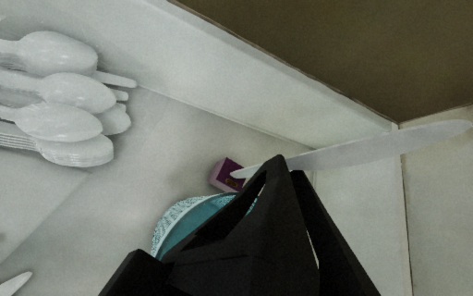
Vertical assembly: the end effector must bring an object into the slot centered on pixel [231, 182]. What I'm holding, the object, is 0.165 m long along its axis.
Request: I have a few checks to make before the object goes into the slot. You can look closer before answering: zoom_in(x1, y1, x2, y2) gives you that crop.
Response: zoom_in(190, 120, 290, 220)
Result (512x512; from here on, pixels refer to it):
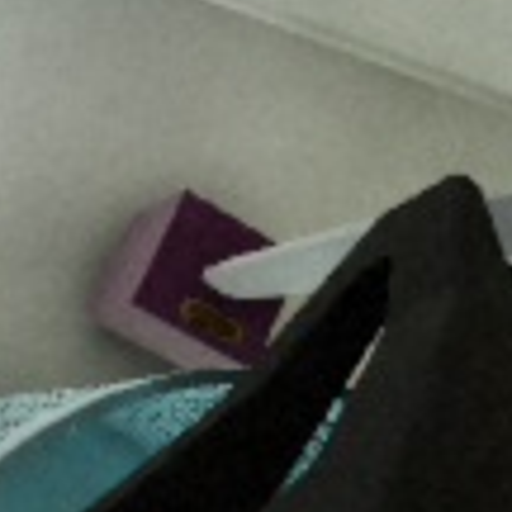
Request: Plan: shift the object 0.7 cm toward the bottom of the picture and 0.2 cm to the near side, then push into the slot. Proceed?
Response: Yes. It's already straight, so go ahead.
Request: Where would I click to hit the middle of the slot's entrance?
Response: (212,321)
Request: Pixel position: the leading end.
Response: (218,284)
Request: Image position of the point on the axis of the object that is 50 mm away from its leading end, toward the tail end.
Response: (342,261)
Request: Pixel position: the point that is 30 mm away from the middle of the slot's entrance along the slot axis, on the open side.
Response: (279,311)
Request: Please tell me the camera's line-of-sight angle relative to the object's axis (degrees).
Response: 23.0 degrees
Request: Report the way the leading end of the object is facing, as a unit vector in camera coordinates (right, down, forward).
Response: [-0.40, 0.20, 0.89]
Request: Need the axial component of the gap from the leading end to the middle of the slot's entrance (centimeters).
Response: 0.1 cm
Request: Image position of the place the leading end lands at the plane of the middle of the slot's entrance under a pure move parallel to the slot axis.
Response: (217,285)
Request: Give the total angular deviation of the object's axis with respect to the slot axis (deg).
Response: 0.8 degrees
